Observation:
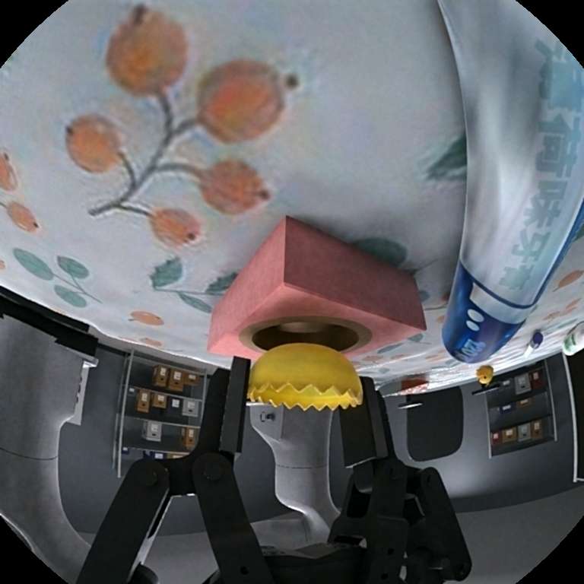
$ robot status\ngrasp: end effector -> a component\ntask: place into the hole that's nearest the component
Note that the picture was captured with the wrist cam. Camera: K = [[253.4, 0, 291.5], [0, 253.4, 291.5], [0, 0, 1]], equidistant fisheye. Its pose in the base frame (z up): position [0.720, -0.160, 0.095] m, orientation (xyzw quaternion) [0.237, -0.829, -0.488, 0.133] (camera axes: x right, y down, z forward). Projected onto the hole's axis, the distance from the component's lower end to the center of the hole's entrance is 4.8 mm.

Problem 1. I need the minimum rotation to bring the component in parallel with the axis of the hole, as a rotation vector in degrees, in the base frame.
[-1, -6, 0]
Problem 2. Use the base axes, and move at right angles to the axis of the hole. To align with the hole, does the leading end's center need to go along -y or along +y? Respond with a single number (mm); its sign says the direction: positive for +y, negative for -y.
0
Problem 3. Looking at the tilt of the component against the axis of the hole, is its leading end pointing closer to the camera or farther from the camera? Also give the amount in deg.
4.3° farther
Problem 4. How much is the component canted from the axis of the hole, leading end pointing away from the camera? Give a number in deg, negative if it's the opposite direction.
4.3
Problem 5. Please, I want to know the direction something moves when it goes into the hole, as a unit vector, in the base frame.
[0.00, 0.00, -1.00]
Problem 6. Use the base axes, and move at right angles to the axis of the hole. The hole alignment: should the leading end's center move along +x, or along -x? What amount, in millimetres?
0 mm
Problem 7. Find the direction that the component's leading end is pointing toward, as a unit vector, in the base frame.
[-0.10, 0.02, -0.99]
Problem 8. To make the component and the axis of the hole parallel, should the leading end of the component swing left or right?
left
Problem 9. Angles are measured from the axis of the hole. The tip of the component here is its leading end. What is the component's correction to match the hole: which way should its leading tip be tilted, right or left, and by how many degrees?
Left, 3.9 degrees
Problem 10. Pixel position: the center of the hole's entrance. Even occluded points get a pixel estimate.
[305, 342]
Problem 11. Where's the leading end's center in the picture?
[305, 352]
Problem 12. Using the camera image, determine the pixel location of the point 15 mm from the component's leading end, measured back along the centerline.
[303, 387]
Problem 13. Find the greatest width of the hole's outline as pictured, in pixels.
107
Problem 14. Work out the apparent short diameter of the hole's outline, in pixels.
34
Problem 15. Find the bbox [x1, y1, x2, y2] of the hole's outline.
[251, 322, 358, 355]
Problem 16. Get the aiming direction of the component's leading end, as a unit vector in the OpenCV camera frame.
[0.08, -0.83, 0.55]
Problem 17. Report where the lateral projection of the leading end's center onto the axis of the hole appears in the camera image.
[305, 353]
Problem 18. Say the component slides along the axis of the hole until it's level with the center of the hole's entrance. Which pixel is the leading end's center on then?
[305, 342]
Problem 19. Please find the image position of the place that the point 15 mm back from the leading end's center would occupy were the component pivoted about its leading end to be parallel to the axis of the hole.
[305, 387]
